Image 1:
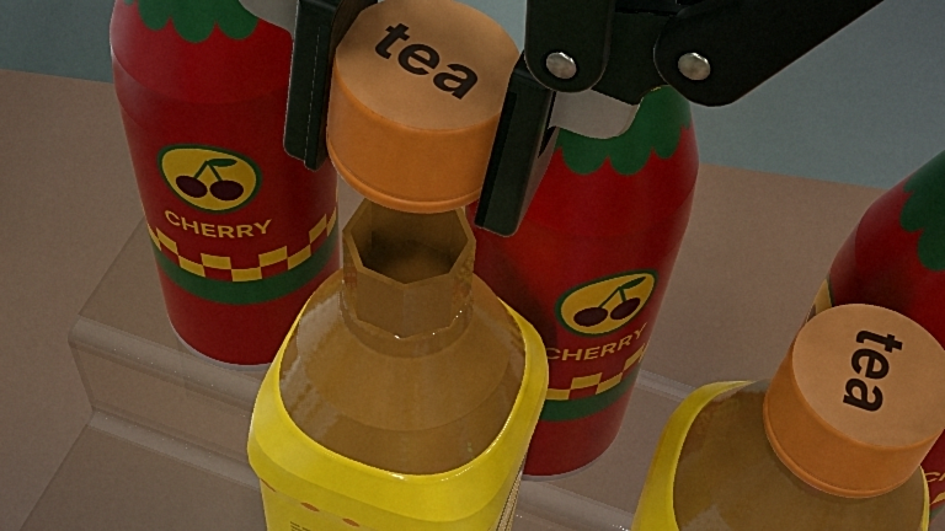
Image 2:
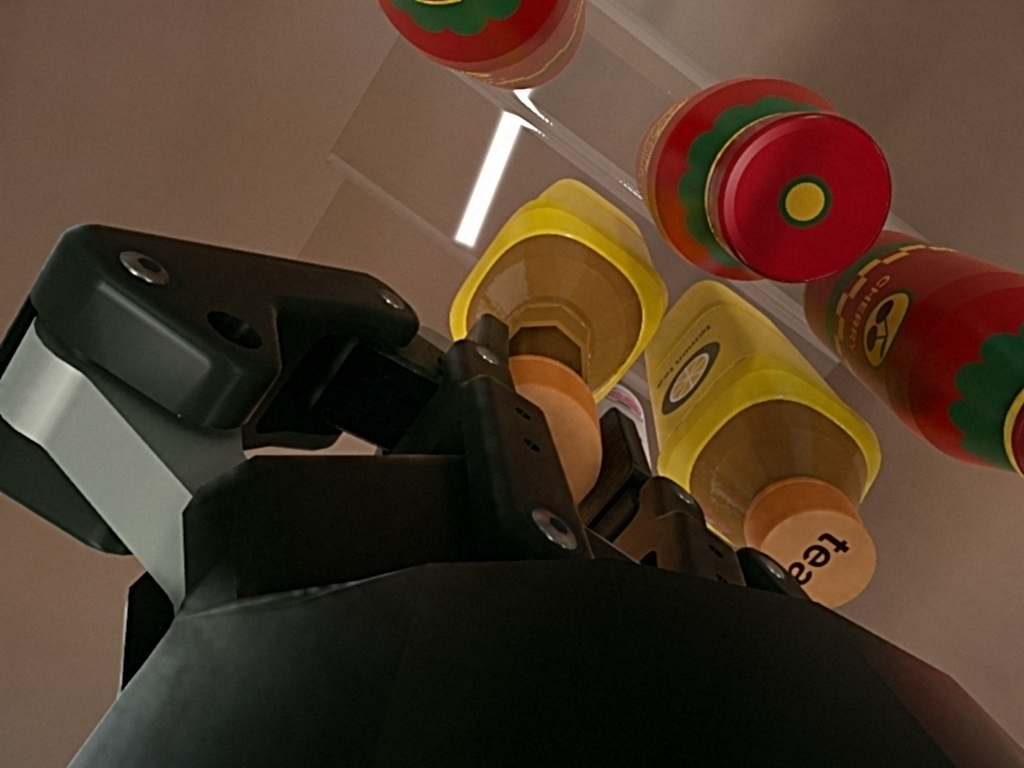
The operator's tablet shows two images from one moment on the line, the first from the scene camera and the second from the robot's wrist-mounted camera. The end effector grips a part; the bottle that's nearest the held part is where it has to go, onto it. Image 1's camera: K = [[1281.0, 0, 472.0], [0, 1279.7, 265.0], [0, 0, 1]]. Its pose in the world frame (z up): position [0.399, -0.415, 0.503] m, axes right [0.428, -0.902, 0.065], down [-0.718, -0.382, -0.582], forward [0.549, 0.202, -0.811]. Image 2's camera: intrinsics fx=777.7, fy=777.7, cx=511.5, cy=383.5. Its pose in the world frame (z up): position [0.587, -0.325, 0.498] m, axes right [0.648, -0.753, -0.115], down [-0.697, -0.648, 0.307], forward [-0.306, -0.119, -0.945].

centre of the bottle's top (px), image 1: [409, 235]
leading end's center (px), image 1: [416, 146]
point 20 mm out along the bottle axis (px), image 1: [412, 169]
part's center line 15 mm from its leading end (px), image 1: [426, 85]
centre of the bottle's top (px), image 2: [540, 365]
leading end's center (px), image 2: [528, 420]
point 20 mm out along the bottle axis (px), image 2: [534, 389]
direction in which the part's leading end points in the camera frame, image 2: [0.04, -0.31, 0.95]
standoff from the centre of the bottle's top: 30.5 mm
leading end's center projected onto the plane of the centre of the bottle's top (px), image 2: [539, 379]
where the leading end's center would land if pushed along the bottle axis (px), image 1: [411, 251]

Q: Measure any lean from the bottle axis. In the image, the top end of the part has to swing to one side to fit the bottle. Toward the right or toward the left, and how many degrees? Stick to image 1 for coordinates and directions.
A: Toward the left, 4°

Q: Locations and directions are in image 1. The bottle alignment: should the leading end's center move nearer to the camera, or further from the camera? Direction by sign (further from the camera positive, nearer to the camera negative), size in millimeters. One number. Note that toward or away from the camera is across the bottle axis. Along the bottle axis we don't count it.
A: 3.7

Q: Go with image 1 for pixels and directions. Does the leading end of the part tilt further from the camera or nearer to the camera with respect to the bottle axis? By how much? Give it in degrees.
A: nearer, 1 deg
